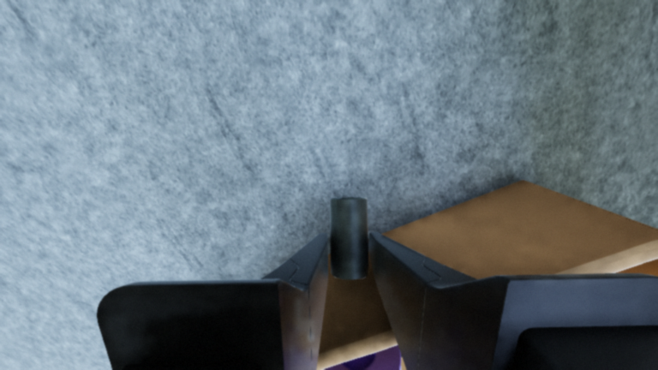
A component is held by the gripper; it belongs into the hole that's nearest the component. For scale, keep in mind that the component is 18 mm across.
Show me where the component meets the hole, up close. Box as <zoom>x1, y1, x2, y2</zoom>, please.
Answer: <zoom>240, 130, 470, 360</zoom>
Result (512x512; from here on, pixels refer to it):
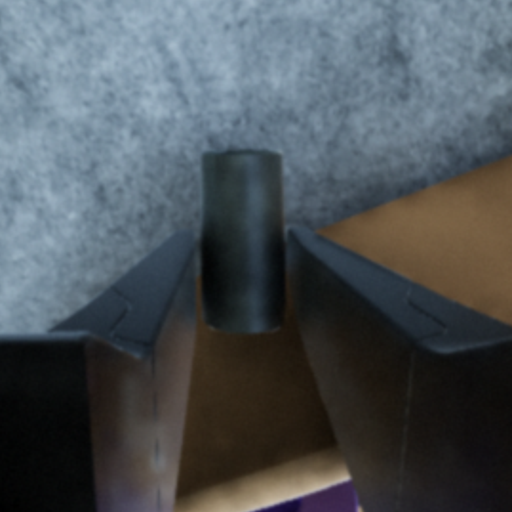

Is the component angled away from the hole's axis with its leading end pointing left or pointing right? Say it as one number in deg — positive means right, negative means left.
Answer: -5

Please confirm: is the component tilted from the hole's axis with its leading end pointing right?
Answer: no

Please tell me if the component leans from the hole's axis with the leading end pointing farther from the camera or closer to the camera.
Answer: closer

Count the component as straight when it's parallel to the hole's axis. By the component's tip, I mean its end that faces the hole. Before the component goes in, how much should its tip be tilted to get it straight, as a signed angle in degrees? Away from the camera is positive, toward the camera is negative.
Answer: +22°
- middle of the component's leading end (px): [243, 319]
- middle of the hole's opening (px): [257, 486]
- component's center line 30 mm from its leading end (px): [241, 178]
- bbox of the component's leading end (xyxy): [201, 305, 286, 337]
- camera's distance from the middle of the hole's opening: 15.2 cm
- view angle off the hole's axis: 33°
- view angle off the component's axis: 70°
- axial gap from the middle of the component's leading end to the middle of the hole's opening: 52.9 mm
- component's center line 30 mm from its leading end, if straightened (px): [231, 195]
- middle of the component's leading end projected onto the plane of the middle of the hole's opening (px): [259, 487]
